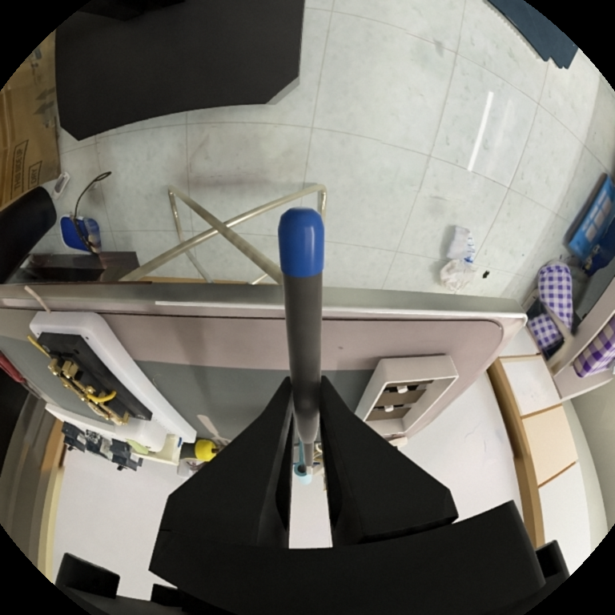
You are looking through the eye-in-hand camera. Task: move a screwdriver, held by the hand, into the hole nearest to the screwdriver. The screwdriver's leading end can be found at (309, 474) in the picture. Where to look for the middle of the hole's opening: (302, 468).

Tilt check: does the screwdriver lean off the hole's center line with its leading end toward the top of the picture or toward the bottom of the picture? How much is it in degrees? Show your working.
Leading end at (309, 474)
50 mm back along its center line: (308, 451)
If it were straight, that would be at (307, 462)
The difference has a component of 10.6 px toward the top of the picture
At about 1.51 px/mm, that's 10.6 / 1.51 = 7.0 mm
Its rear end leans asin(7.0 / 50) = 8° that way, so its leading end points toward the bottom of the picture
Answer: 8° down

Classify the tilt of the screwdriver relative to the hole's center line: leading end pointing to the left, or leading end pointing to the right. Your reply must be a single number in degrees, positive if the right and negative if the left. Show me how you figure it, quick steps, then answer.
Leading end at (309, 474)
50 mm back along its center line: (308, 451)
If it were straight, that would be at (307, 462)
The difference has a component of 1.2 px to the right
At about 1.64 px/mm, that's 1.2 / 1.64 = 0.7 mm
Its rear end leans asin(0.7 / 50) = 1° that way, so its leading end points to the left
Answer: -1

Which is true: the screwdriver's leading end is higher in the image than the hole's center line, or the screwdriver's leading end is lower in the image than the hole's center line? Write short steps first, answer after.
Leading end at (309, 474), hole at (302, 468)
Gap along the axis ≈ 3.2 mm
Pushed straight in, it lands at (309, 474)
Its miss has a component of 6.0 px toward the bottom of the picture
Scale that way ≈ 1.16 px/mm
Offset = 6.0 / 1.16 = 5.2 mm
Answer: lower
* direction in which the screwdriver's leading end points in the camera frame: [0.02, 0.81, 0.59]
